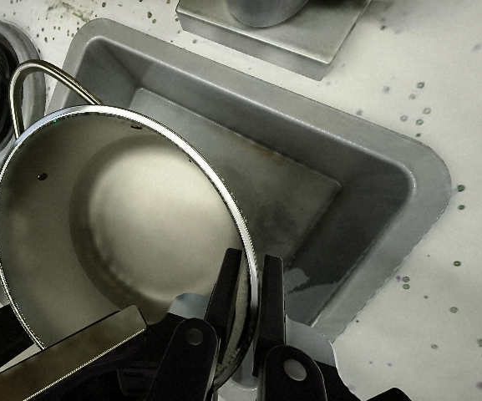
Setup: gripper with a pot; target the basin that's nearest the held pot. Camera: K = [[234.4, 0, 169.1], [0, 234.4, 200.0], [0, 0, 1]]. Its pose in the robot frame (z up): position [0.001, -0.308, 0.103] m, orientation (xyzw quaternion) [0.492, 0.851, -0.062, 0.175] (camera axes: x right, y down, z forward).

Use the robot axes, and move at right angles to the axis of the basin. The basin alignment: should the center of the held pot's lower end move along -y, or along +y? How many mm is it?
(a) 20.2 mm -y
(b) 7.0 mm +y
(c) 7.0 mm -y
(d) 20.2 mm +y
c
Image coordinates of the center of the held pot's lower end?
x=155, y=227
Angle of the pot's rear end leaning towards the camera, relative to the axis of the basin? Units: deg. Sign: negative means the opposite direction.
-4
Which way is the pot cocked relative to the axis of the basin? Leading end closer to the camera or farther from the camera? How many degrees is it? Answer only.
4° closer
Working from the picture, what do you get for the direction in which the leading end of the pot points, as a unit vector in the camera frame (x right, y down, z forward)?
[0.38, -0.18, 0.91]
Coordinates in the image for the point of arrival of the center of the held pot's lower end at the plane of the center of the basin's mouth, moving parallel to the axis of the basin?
x=162, y=224
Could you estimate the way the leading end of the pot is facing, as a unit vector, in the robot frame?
[-0.12, -0.03, -0.99]
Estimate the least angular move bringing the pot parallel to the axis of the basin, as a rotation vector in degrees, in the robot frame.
[2, -7, 0]
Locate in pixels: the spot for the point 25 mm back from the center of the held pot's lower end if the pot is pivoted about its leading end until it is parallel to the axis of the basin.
x=137, y=235
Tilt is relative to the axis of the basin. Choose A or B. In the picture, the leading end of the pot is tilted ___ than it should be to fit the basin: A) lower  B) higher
B
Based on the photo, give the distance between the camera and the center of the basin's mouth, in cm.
16.2 cm
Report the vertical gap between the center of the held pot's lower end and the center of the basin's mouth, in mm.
11.5
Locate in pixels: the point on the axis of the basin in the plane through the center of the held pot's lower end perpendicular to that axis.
x=157, y=202
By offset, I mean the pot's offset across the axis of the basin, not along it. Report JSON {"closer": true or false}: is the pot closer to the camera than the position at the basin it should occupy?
{"closer": false}
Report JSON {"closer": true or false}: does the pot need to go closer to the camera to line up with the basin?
{"closer": true}
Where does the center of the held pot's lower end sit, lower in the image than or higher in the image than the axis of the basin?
Lower
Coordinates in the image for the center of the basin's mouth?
x=164, y=201
